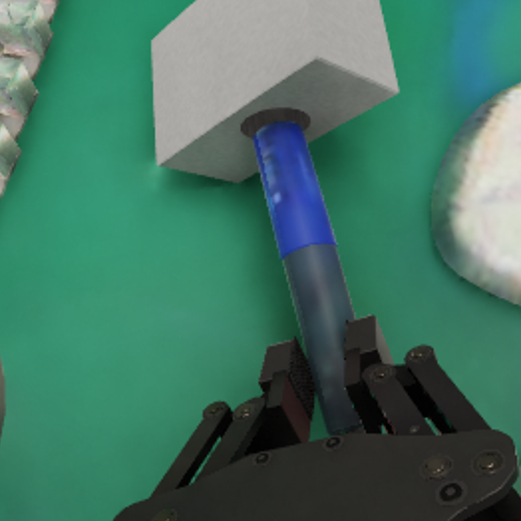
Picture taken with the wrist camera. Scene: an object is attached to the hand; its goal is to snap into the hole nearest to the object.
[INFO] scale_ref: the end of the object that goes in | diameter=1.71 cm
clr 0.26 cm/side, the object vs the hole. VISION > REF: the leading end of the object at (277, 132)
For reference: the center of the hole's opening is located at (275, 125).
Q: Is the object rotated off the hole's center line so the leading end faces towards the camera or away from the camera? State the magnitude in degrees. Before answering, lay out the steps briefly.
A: If it were straight, the object would be seen about 63° from end-on
It's seen about 62° from end-on
Its rear end leans 63 - 62 = 1° towards the camera, so its leading end points away from the camera
So: 1° away
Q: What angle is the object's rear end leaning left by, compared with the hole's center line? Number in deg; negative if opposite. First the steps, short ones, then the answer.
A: Leading end at (277, 132)
50 mm back along its center line: (315, 277)
If it were straight, that would be at (296, 282)
The difference has a component of 19.8 px right
At about 3.37 px/mm, that's 19.8 / 3.37 = 5.9 mm
Its rear end leans asin(5.9 / 50) = 7° that way, so its leading end points left
So: -7
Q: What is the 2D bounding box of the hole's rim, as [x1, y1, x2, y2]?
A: [240, 107, 310, 140]
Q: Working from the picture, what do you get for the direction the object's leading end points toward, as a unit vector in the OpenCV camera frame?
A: [-0.25, -0.93, 0.27]
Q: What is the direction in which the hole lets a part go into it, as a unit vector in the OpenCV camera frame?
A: [-0.13, -0.96, 0.25]
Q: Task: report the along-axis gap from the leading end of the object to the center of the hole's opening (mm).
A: 1.2
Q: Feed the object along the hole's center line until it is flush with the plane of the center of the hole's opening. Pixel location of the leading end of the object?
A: (276, 129)
